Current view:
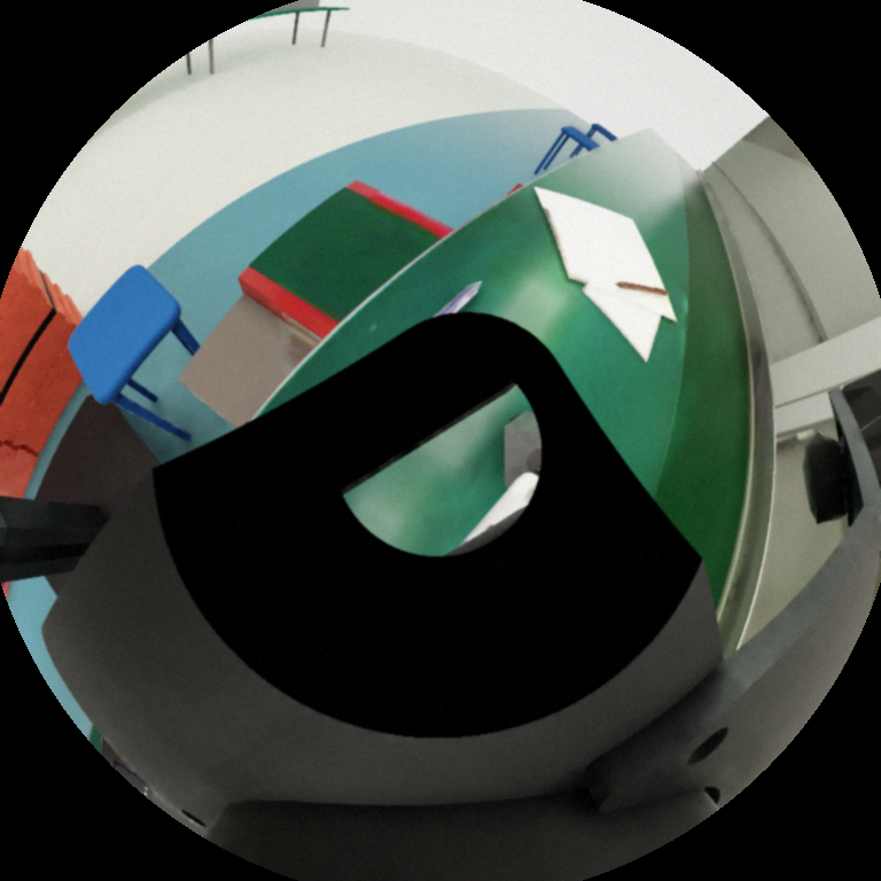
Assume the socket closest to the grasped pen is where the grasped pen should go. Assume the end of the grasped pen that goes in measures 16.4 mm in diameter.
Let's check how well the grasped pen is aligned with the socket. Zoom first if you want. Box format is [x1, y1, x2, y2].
[480, 410, 600, 530]
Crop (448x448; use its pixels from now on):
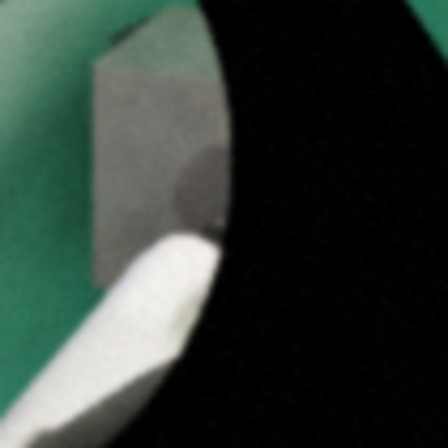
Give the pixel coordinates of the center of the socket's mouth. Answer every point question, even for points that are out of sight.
[229, 200]
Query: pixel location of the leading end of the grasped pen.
[224, 228]
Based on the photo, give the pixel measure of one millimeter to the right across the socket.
5.8
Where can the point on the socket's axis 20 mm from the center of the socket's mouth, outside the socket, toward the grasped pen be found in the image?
[192, 250]
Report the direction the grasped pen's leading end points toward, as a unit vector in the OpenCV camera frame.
[0.54, -0.33, 0.78]
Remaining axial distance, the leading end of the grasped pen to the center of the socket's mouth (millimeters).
1.4 mm
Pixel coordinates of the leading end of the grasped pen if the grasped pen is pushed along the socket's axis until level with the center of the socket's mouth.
[226, 224]
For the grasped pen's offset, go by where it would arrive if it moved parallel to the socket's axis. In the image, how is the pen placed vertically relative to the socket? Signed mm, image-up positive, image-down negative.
-4.6 mm
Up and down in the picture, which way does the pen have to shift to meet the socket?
Up
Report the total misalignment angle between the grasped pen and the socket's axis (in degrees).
0 degrees
